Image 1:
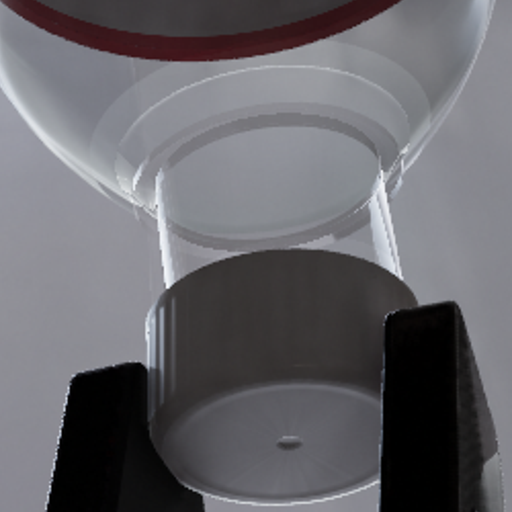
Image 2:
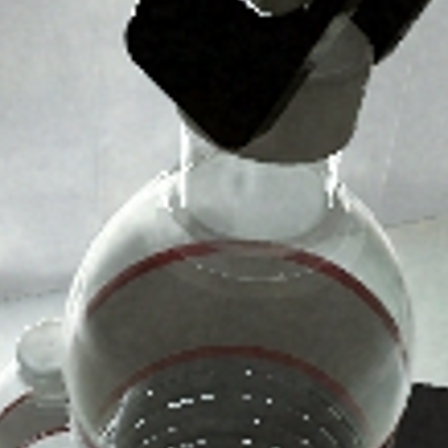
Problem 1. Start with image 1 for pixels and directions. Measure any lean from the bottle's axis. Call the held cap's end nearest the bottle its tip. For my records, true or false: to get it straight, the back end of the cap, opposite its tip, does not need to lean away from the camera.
False
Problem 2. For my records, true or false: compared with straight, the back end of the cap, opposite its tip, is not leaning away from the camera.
True
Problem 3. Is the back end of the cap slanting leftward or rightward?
It slants leftward.
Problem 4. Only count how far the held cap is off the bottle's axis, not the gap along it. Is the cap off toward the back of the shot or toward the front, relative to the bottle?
Toward the back
